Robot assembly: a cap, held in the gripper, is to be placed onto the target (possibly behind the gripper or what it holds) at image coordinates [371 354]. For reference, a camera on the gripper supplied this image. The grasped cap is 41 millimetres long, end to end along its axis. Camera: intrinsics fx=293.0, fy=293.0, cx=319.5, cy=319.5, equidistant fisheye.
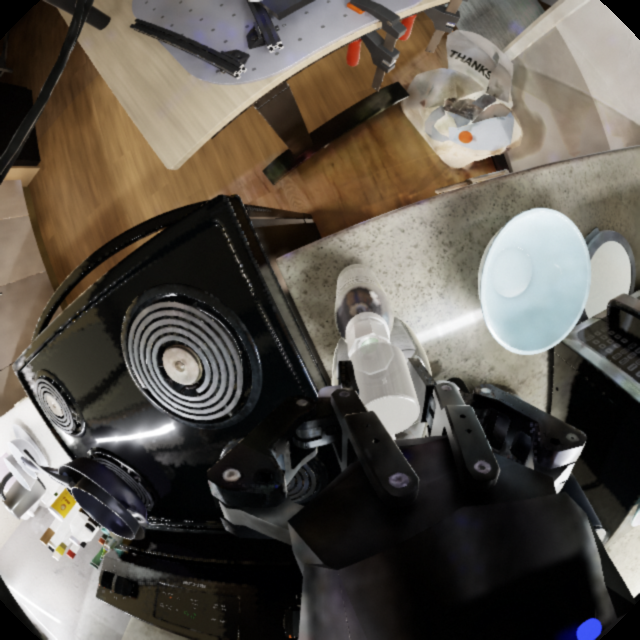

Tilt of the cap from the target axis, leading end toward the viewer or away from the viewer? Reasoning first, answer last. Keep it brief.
If it were straight, the cap would be seen about 29° from end-on
It's seen about 42° from end-on
Its tail end leans 42 - 29 = 13° away from the viewer, so its leading end points toward the viewer
Final answer: Toward
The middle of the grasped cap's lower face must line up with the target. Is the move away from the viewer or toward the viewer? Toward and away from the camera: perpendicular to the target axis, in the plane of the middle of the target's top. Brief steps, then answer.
Leading end at (376, 365), target at (371, 354)
Gap along the axis ≈ 11.9 mm
Pushed straight on, it lands at (374, 356)
Its miss has a component of 3.0 px away from the viewer
Scale that way ≈ 1.39 px/mm
Offset = 3.0 / 1.39 = 2.2 mm
Final answer: Toward
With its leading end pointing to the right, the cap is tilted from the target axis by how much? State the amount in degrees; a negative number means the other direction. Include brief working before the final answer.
Leading end at (376, 365)
30 mm back along its center line: (384, 402)
If it were straight, that would be at (381, 393)
The difference has a component of 1.3 px to the right
At about 1.92 px/mm, that's 1.3 / 1.92 = 0.7 mm
Its tail end leans asin(0.7 / 30) = 1° that way, so its leading end points to the left
Final answer: -1
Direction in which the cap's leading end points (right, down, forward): [0.00, -0.52, 0.85]
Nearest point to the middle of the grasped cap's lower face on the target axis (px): (373, 363)
